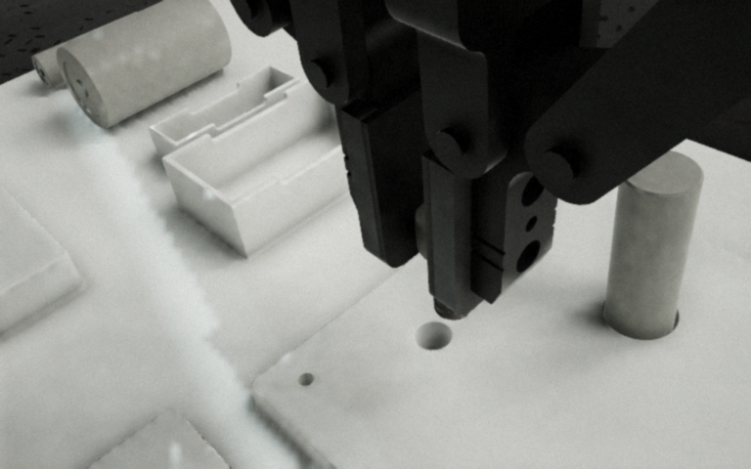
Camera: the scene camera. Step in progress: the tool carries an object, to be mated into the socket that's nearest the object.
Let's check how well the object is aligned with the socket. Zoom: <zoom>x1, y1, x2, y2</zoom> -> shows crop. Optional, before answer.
<zoom>380, 230, 560, 410</zoom>
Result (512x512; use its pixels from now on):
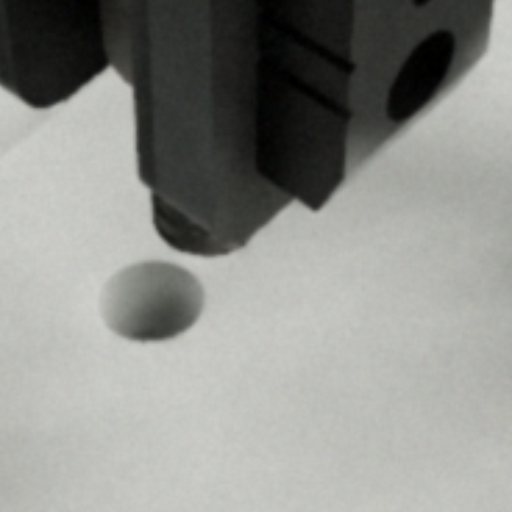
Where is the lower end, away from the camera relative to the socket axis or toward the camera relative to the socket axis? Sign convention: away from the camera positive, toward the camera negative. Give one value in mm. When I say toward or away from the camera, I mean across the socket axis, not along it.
-9.0
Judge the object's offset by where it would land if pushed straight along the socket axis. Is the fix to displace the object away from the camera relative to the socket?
Yes
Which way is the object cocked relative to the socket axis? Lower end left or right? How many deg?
0.5° left
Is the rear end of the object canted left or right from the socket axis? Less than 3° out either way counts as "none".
none
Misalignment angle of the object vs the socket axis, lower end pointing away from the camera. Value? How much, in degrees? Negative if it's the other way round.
5.6
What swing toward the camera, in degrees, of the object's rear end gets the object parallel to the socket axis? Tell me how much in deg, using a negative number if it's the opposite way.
-5.6
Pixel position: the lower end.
[207, 217]
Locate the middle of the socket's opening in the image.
[150, 299]
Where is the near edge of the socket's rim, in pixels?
[153, 340]
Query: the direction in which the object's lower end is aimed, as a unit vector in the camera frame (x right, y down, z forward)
[0.11, 0.68, 0.72]
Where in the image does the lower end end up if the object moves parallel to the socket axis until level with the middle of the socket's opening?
[219, 377]
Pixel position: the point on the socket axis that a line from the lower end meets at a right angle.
[133, 141]
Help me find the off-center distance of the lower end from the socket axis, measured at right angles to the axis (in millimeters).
10.3
